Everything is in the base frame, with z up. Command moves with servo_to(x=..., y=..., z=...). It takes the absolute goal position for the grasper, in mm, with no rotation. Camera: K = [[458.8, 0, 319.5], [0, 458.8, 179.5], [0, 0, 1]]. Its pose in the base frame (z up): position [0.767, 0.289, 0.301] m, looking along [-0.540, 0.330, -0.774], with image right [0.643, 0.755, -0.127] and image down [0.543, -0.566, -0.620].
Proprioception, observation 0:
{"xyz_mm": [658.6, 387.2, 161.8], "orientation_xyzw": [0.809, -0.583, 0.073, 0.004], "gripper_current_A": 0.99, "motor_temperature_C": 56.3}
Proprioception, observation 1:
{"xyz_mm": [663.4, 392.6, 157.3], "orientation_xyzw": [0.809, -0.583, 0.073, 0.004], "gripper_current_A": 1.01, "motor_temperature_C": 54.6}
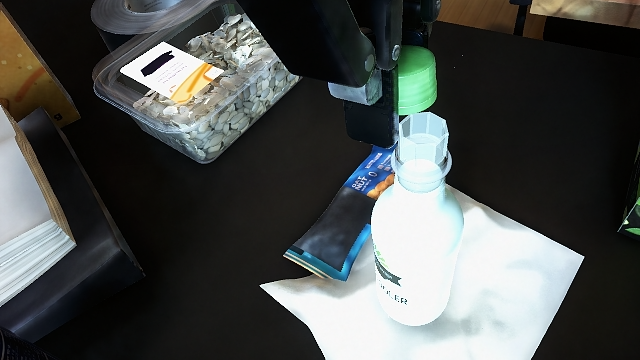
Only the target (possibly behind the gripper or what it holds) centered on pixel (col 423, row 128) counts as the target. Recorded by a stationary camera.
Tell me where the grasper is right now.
[663.4, 392.6, 157.3]
